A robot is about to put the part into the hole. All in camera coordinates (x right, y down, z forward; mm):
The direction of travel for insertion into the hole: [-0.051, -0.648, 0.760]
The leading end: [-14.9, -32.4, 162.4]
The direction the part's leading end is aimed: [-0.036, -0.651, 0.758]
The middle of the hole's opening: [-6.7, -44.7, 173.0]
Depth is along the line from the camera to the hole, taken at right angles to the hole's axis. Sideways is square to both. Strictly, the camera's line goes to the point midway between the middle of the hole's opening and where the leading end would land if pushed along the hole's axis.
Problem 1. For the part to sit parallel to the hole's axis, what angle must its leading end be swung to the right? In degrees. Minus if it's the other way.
-1
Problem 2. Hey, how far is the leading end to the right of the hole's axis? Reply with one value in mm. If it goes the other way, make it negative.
-8.9
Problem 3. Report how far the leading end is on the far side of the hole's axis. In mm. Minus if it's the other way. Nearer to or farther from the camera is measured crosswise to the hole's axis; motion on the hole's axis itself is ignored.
2.8
